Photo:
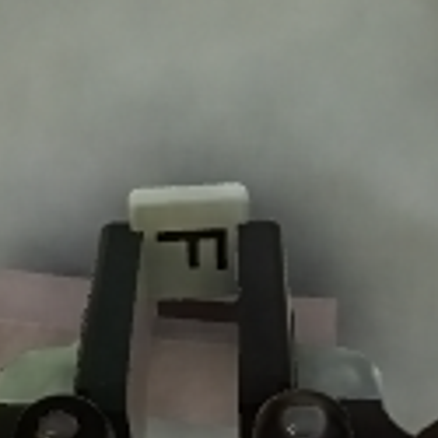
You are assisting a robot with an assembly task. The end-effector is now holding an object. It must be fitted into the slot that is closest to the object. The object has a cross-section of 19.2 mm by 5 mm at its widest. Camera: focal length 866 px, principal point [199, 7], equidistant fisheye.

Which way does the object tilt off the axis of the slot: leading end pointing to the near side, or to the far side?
near side

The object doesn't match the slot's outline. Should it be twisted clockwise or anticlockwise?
clockwise

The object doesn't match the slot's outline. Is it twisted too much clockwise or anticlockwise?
anticlockwise

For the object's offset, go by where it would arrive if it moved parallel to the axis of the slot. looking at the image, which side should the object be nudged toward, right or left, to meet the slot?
right

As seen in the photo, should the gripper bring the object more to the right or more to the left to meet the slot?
It should bring it more to the right.

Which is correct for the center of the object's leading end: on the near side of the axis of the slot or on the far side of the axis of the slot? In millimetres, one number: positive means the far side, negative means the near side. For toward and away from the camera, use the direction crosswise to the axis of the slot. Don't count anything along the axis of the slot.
-5.9

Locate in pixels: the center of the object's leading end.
[192, 293]

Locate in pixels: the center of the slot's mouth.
[206, 310]

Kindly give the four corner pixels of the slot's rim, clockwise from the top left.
[155, 295], [263, 304], [260, 325], [149, 315]

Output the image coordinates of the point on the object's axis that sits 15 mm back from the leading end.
[189, 215]

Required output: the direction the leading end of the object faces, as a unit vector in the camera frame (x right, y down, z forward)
[0.03, 0.97, 0.23]

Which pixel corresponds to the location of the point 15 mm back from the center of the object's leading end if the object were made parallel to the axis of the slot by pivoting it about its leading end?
[188, 222]

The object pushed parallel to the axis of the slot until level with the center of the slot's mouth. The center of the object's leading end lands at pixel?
[194, 333]
